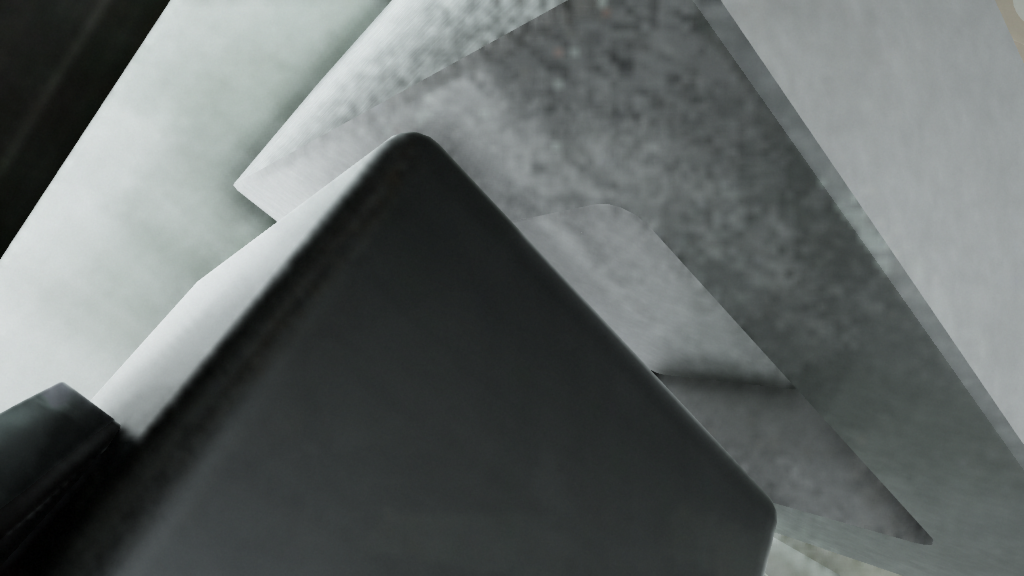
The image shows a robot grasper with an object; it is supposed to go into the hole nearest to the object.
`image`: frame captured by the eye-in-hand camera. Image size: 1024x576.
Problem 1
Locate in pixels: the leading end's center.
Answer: (467, 374)

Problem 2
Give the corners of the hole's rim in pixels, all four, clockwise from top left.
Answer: (346, 243), (627, 202), (951, 559), (607, 455)

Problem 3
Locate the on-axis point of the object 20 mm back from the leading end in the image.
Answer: (404, 489)

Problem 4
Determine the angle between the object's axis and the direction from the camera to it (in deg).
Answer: 66°

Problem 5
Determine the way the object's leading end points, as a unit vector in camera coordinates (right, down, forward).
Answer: [0.41, -0.75, 0.53]

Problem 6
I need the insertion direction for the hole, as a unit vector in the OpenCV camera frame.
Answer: [0.50, -0.80, 0.33]

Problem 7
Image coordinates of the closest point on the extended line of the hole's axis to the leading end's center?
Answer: (580, 444)

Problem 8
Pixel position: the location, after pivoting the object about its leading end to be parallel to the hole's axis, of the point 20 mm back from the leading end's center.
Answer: (396, 489)

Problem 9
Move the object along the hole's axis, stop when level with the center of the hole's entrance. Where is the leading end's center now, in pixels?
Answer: (504, 314)

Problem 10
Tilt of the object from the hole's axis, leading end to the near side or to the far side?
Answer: far side

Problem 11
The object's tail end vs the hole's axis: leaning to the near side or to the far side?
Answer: near side

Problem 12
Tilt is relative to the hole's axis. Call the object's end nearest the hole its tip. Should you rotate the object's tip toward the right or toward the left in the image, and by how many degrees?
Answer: Toward the right, 4°

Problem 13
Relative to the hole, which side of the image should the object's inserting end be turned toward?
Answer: Right

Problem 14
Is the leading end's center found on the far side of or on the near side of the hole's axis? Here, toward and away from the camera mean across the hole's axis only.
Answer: near side

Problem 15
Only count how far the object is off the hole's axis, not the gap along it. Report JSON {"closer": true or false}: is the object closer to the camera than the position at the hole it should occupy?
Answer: {"closer": true}

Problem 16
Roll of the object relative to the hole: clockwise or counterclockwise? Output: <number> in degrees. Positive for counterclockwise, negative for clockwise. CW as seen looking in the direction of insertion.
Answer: 0

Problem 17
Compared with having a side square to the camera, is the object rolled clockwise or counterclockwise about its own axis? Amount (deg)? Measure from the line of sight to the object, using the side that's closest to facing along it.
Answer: clockwise, 30°
